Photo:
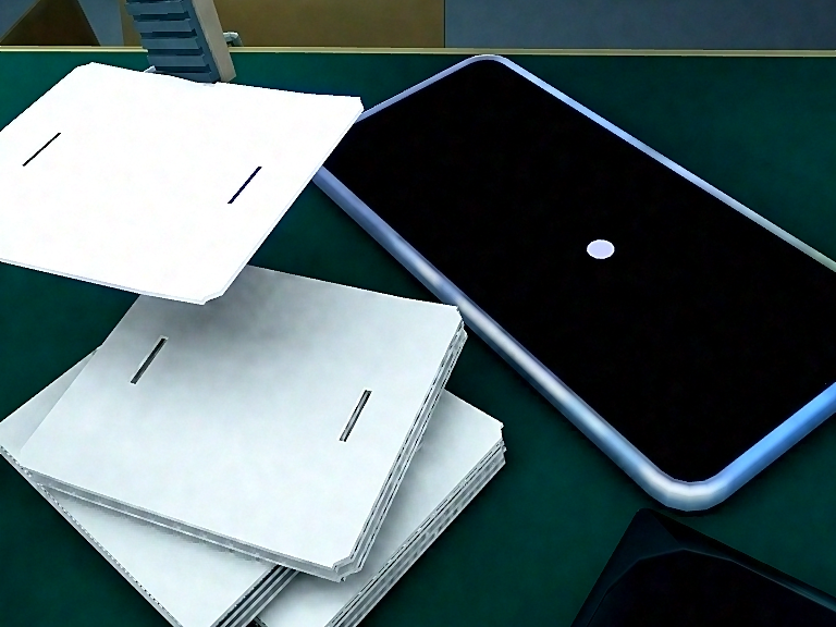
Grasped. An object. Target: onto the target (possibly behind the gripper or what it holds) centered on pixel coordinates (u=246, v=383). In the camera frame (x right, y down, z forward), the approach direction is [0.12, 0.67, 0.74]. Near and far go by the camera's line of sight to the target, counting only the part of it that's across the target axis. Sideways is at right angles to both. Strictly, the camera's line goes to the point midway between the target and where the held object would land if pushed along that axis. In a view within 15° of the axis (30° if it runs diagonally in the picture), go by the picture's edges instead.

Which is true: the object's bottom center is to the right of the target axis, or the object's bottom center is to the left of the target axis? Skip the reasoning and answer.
Left
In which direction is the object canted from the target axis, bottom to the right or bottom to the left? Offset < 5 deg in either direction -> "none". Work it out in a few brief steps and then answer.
Bottom at (140, 168)
10 mm back along its center line: (124, 128)
If it were straight, that would be at (123, 130)
The difference has a component of 2.1 px to the right
At about 5.06 px/mm, that's 2.1 / 5.06 = 0.4 mm
Its upper end leans asin(0.4 / 10) = 2° that way, so its bottom points to the left
Answer: none
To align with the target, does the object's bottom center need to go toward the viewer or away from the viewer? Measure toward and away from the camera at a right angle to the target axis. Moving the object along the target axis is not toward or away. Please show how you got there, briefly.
Bottom at (140, 168), target at (246, 383)
Gap along the axis ≈ 36.4 mm
Pushed straight on, it lands at (192, 287)
Its miss has a component of 109.5 px away from the viewer
Scale that way ≈ 3.12 px/mm
Offset = 109.5 / 3.12 = 35.1 mm
Answer: Toward
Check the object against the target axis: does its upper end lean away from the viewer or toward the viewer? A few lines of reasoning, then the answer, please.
Bottom at (140, 168)
10 mm back along its center line: (124, 128)
If it were straight, that would be at (123, 130)
The difference has a component of 1.2 px away from the viewer
At about 2.73 px/mm, that's 1.2 / 2.73 = 0.4 mm
Its upper end leans asin(0.4 / 10) = 2° that way, so its bottom points toward the viewer
Answer: Away
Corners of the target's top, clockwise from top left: (177, 246), (469, 308), (343, 574), (9, 464)
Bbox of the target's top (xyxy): [9, 246, 469, 574]
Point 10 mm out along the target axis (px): (234, 354)
